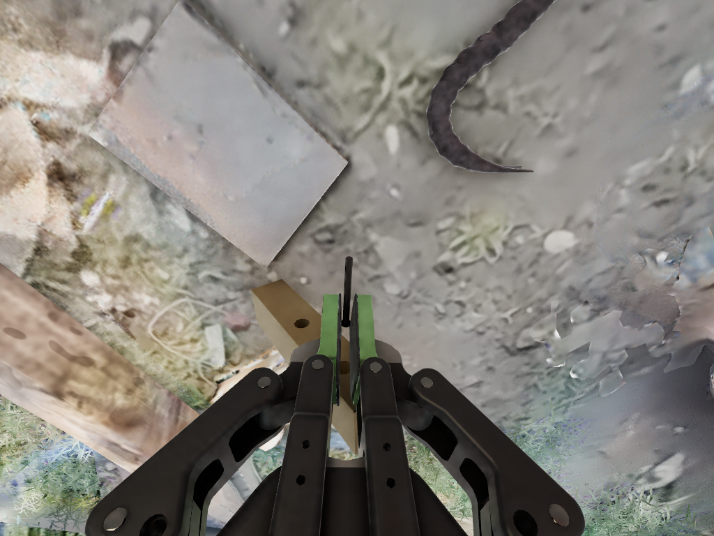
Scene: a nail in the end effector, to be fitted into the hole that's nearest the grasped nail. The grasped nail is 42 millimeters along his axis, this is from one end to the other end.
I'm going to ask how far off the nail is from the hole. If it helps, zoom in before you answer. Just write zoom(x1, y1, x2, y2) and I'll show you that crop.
zoom(280, 230, 440, 390)
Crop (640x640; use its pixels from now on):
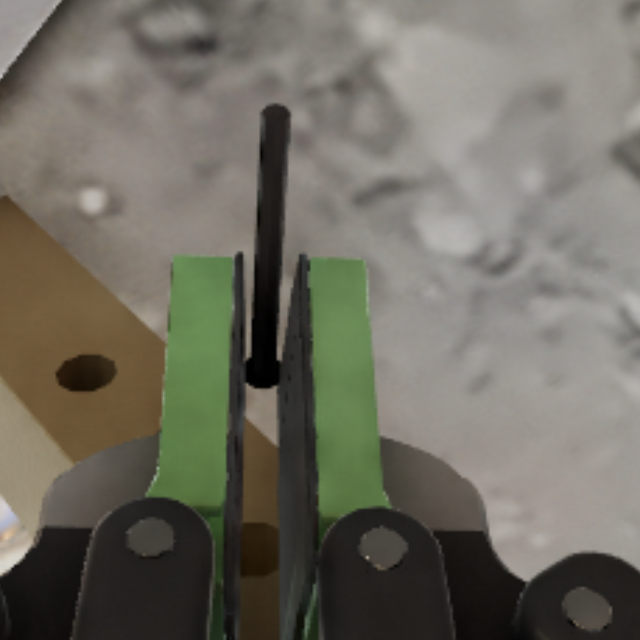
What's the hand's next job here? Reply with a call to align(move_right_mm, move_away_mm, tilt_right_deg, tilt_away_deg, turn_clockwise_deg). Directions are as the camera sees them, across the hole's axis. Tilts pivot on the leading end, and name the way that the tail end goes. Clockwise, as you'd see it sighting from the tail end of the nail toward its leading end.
align(-2.3, 0.0, -4, 8, 0)
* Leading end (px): (262, 374)
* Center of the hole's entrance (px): (253, 549)
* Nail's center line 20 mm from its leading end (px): (268, 259)
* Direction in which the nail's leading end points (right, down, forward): [-0.06, 0.81, 0.58]
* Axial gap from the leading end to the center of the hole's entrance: 31.0 mm
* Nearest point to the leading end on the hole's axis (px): (244, 376)
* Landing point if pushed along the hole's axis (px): (269, 547)
